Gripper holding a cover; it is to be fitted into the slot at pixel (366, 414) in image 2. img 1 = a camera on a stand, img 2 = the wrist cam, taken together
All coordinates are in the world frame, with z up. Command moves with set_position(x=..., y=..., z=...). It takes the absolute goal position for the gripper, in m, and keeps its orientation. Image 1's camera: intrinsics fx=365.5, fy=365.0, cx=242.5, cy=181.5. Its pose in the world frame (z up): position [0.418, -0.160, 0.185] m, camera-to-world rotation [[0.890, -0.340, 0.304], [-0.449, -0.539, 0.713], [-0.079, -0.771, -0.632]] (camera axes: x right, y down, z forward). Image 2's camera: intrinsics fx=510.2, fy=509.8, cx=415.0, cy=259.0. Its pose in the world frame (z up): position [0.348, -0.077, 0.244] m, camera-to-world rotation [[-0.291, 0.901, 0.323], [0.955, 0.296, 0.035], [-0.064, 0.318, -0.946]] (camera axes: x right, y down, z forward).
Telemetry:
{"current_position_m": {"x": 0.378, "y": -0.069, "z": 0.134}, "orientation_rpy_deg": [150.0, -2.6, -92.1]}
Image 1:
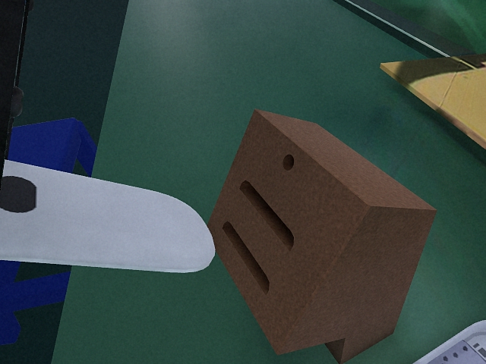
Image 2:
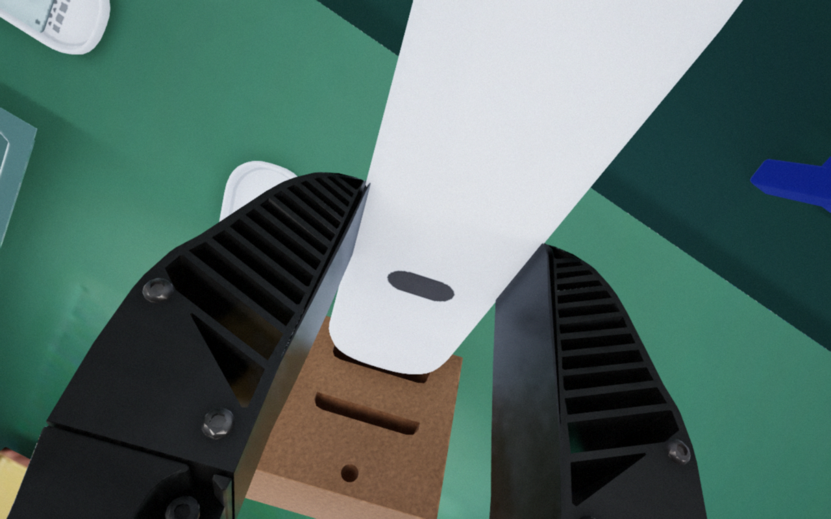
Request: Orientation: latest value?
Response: [150.0, -2.6, -92.1]
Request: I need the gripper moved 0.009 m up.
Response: set_position(x=0.378, y=-0.069, z=0.143)
